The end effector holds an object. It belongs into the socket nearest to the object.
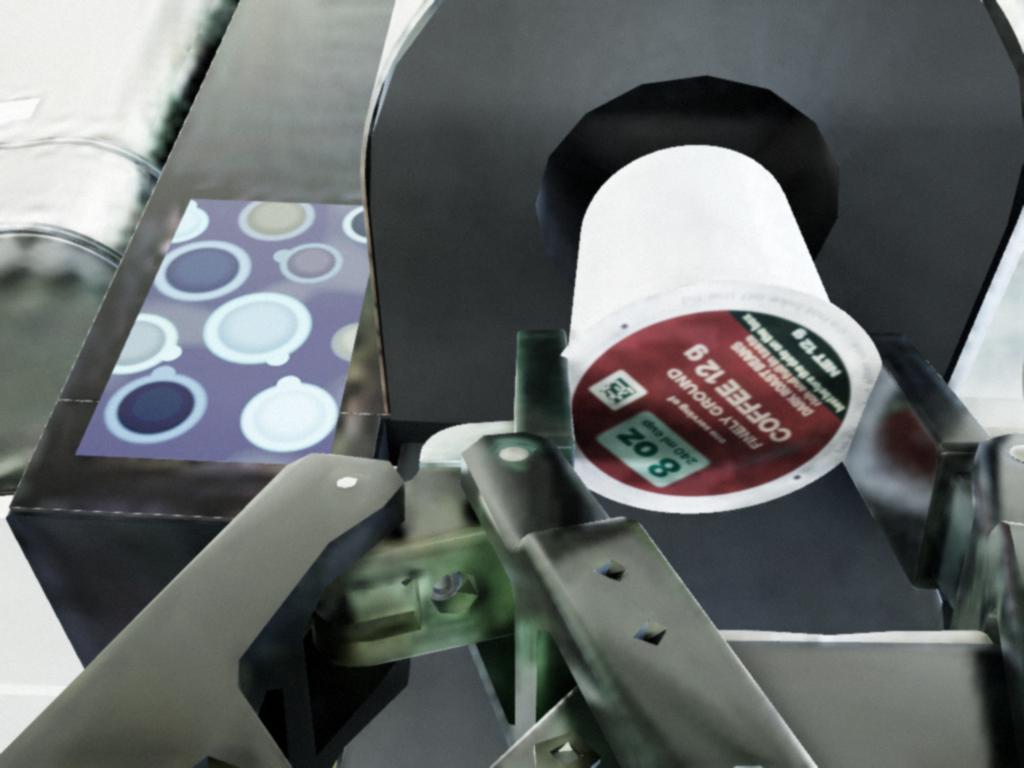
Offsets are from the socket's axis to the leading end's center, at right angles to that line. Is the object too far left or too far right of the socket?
left

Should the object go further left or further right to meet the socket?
right

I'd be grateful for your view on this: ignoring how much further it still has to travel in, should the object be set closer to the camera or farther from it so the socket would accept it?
farther

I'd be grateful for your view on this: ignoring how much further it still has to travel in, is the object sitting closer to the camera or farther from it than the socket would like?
closer

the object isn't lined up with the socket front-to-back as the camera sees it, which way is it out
forward, toward the camera
